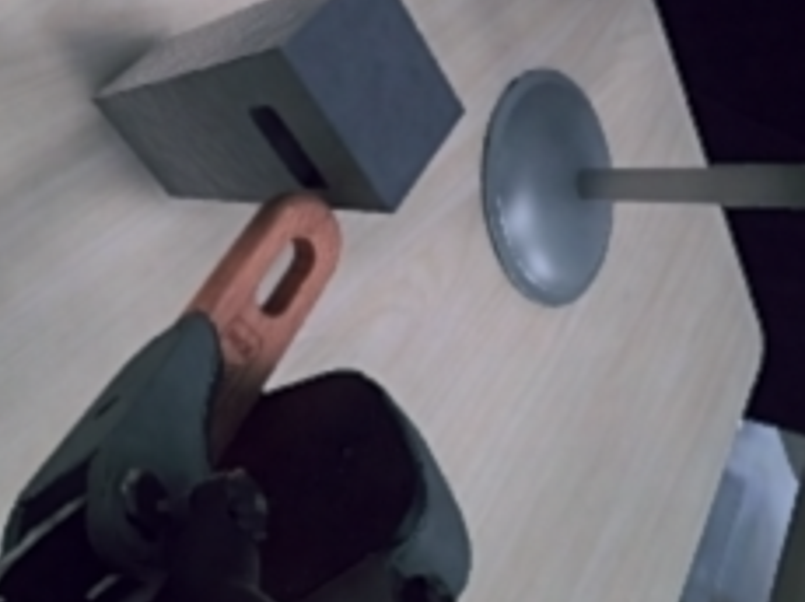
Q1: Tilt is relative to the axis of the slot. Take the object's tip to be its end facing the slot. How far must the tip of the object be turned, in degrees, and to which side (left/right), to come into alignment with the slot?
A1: 4 degrees, right
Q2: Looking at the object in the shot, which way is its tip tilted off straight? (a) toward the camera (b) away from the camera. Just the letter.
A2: a
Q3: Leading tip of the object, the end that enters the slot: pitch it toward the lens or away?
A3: Away
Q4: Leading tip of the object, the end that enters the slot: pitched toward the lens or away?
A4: Toward the lens
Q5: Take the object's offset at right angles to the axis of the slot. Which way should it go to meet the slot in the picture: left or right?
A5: Left
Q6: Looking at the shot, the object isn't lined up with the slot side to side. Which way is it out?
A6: Right
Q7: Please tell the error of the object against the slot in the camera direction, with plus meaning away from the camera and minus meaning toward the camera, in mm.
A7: +8 mm
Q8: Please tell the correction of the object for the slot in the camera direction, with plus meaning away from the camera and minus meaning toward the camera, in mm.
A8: -8 mm
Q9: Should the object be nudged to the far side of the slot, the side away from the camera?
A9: No
